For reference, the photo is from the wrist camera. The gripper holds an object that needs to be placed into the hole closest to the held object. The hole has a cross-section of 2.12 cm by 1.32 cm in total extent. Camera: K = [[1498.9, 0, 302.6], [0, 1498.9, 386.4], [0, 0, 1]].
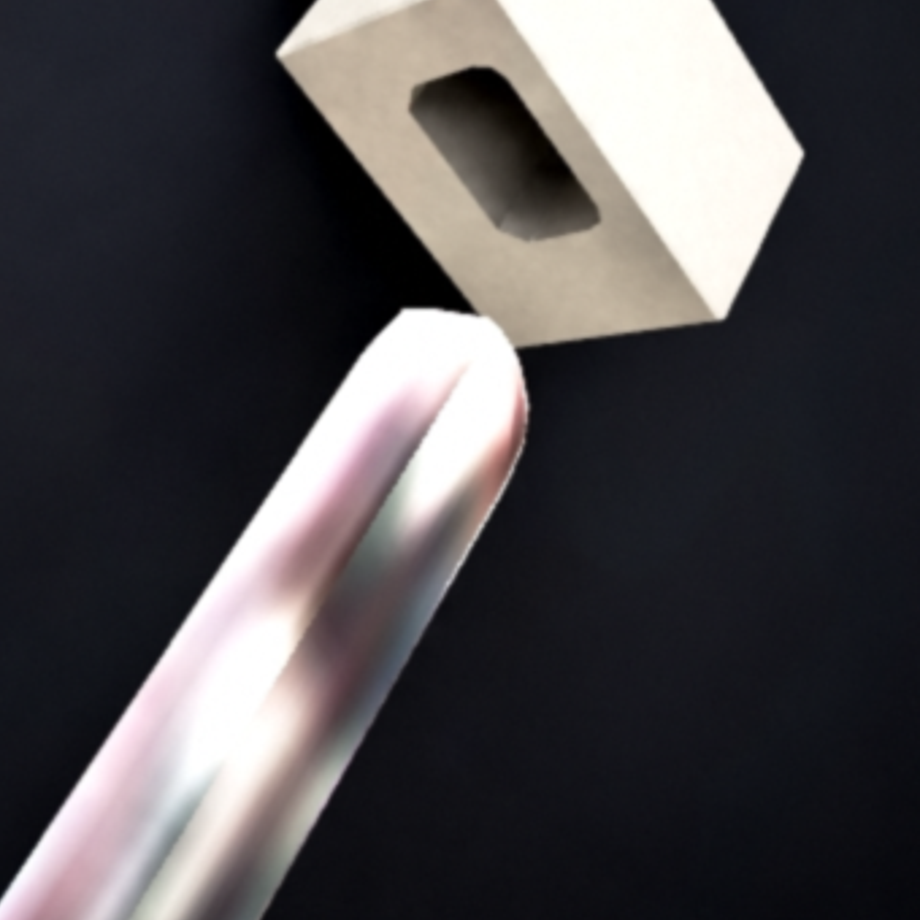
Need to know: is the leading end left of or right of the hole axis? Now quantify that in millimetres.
7 mm right

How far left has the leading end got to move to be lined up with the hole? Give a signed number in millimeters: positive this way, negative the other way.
+7

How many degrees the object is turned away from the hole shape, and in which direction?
20° clockwise

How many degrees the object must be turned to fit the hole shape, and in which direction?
20° counterclockwise

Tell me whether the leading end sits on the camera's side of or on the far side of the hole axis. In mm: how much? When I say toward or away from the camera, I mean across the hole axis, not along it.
3 mm to the camera's side

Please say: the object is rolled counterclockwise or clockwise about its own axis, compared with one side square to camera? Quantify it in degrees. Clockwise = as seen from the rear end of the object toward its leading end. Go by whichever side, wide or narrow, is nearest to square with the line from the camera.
35° counterclockwise
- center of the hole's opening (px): [502, 158]
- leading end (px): [479, 348]
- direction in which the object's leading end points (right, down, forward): [0.50, -0.73, 0.47]
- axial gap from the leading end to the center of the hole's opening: 23 mm
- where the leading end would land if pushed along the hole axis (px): [579, 178]
